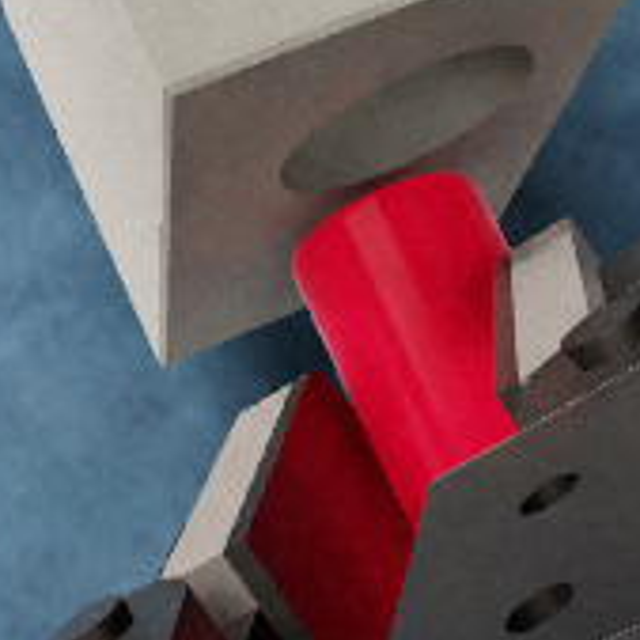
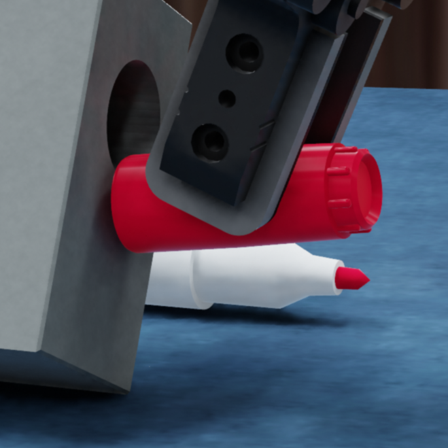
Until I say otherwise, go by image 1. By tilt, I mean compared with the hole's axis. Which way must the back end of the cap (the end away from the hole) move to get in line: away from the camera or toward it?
Away from the camera
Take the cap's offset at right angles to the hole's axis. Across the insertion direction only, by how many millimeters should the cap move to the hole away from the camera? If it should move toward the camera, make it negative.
-14.2 mm
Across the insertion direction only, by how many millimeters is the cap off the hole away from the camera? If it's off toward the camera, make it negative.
+14.2 mm
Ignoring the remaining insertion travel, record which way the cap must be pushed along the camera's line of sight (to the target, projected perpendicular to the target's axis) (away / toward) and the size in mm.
Toward, 14.2 mm
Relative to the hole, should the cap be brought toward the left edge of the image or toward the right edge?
It should be brought toward the right edge.
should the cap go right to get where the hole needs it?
yes
